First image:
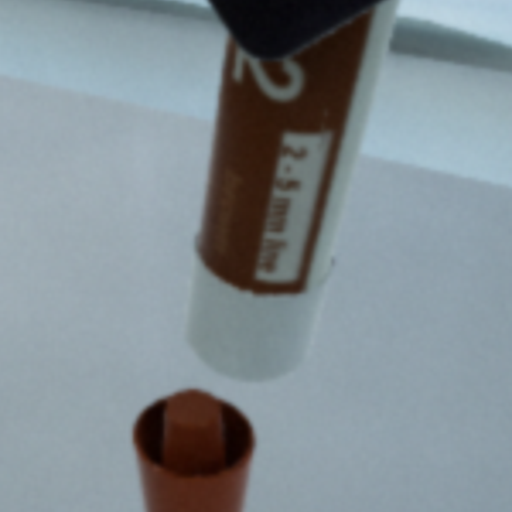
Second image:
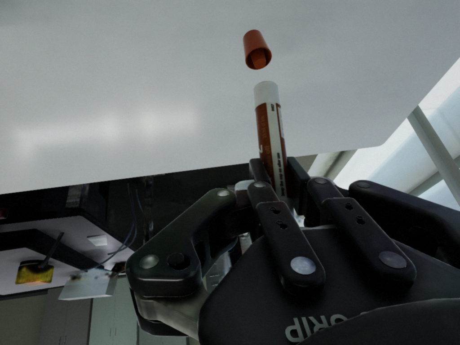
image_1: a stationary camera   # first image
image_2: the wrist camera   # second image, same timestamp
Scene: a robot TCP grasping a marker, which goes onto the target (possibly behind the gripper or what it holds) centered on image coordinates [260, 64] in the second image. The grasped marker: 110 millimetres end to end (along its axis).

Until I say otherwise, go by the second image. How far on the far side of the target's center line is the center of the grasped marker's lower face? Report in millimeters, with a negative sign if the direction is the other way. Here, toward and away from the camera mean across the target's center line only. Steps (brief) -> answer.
The second image: leading end at (265, 88), target at (260, 64)
The first image: leading end at (246, 336), target at (193, 406)
Let g be the gap along the axis, d the offset away from the second image's camera, and s the offset to the right in the second image
s ≈ -1.3 mm
In the second image it looks 16.3 mm out along the axis: 0.66 g + 0.75 d = 16.3
In the first image it looks 9.9 mm out along the axis: 0.75 g - 0.13 d + 0.65 s = 9.9
Solving: g = 15.7 mm, d = 7.9 mm
Final answer: +7.9
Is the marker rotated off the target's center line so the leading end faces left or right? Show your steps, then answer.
Leading end at (265, 88)
50 mm back along its center line: (272, 154)
If it were straight, that would be at (282, 147)
The difference has a component of 12.2 px left
At about 1.64 px/mm, that's 12.2 / 1.64 = 7.4 mm
Its tail end leans asin(7.4 / 50) = 9° that way, so its leading end points right
Final answer: right
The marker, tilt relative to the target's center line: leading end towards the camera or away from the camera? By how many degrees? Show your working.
If it were straight, the marker would be seen about 46° from end-on
It's seen about 54° from end-on
Its tail end leans 54 - 46 = 8° away from the camera, so its leading end points towards the camera
Final answer: towards, 8 degrees
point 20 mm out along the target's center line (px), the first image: (192, 299)
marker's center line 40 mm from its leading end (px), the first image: (291, 98)
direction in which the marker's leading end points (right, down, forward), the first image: [0.01, 0.79, 0.61]
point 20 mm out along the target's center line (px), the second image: (266, 84)
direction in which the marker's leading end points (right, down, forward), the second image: [-0.05, -0.94, 0.33]
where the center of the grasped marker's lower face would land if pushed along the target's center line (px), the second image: (260, 73)
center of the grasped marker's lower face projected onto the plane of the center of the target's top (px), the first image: (243, 421)
